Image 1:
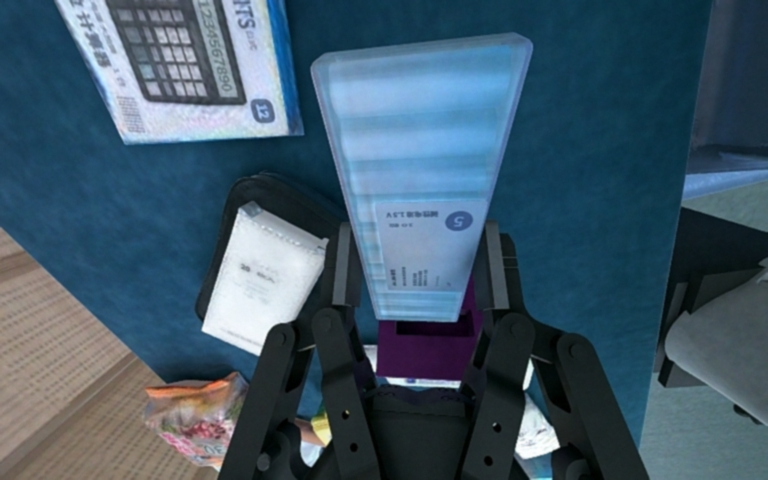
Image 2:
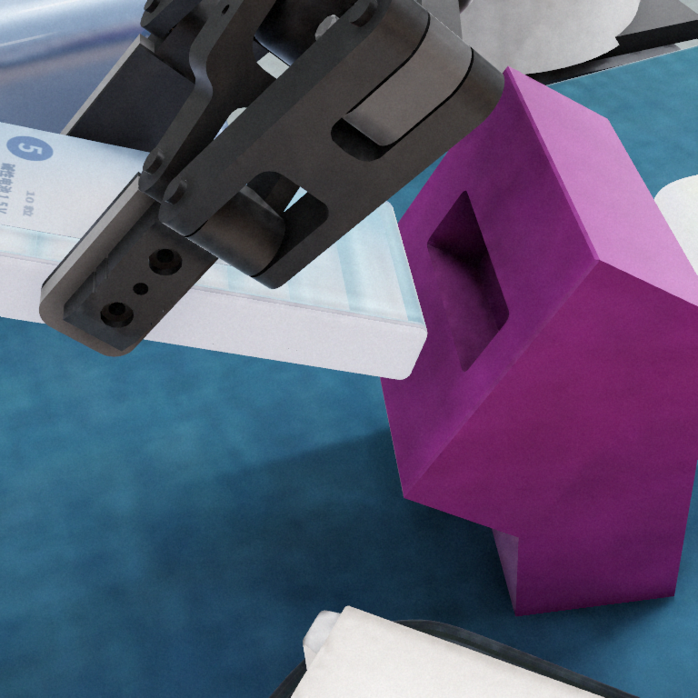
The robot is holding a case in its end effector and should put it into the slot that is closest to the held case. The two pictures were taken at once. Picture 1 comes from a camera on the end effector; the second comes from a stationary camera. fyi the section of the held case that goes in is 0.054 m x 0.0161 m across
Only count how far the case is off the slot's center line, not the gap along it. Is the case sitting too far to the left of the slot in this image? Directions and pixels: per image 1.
Yes
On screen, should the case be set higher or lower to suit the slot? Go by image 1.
lower
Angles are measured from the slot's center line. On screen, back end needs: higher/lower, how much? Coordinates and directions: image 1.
Lower, 13°
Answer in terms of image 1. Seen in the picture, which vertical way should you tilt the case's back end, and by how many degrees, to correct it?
Down, 13°
